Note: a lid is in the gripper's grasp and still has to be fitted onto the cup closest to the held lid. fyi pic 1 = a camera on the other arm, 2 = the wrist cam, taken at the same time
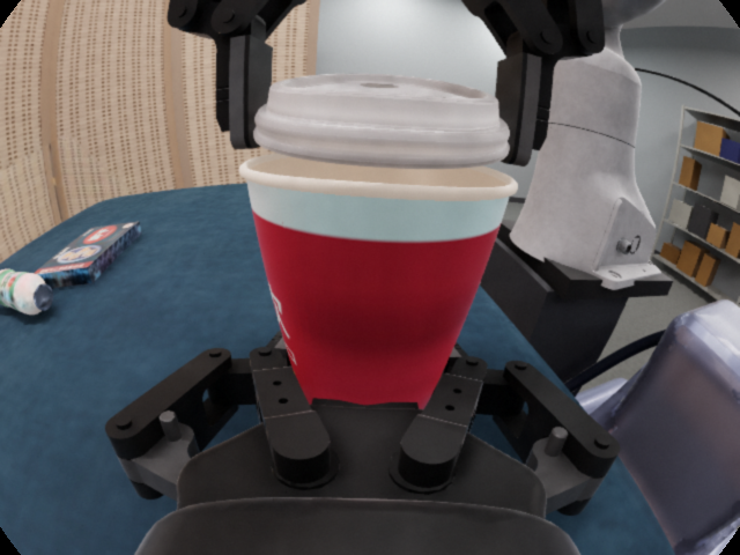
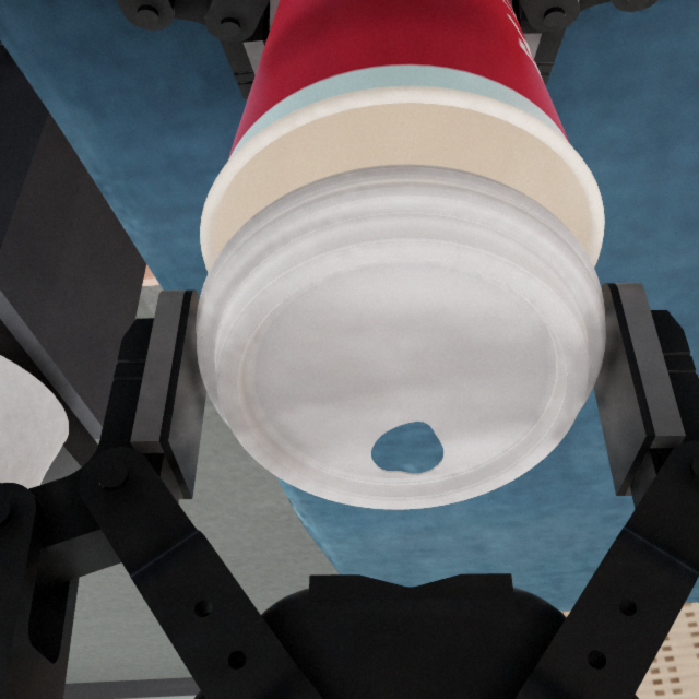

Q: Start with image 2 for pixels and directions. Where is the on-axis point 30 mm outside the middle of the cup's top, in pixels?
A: (405, 387)

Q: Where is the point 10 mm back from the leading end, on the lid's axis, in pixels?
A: (400, 379)

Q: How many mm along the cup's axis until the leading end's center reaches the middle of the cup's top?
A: 11 mm

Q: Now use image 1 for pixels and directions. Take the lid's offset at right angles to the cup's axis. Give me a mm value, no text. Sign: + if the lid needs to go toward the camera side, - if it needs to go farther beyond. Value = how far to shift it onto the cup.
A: 14

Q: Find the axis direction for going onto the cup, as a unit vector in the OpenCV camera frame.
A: [-0.05, 0.88, 0.47]

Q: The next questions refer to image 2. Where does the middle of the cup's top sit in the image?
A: (400, 260)

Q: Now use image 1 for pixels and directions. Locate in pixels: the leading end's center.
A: (382, 124)

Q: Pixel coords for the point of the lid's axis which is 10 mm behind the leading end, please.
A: (384, 95)

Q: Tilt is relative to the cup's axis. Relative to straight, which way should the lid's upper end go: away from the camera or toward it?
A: Its upper end should go away from the camera.

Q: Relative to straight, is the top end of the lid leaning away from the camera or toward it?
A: It leans 13 degrees toward the camera.

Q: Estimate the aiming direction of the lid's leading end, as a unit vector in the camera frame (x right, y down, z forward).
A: [-0.04, 0.75, 0.66]

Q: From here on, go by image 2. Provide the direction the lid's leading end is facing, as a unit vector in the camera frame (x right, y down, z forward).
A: [0.01, -0.65, 0.76]

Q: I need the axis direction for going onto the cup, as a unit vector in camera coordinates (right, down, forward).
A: [0.01, -0.81, 0.58]

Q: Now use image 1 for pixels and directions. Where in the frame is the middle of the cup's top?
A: (379, 159)

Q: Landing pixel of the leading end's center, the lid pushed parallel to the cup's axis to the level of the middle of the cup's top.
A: (380, 154)

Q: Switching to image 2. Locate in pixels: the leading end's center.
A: (398, 346)

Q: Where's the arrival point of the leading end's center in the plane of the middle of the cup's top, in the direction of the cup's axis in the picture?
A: (397, 306)

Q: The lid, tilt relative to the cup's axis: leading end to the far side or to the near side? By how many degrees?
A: Far side, 13 degrees

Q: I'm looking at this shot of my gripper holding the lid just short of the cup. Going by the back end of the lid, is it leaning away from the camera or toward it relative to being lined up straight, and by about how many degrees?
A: Toward the camera, 13°
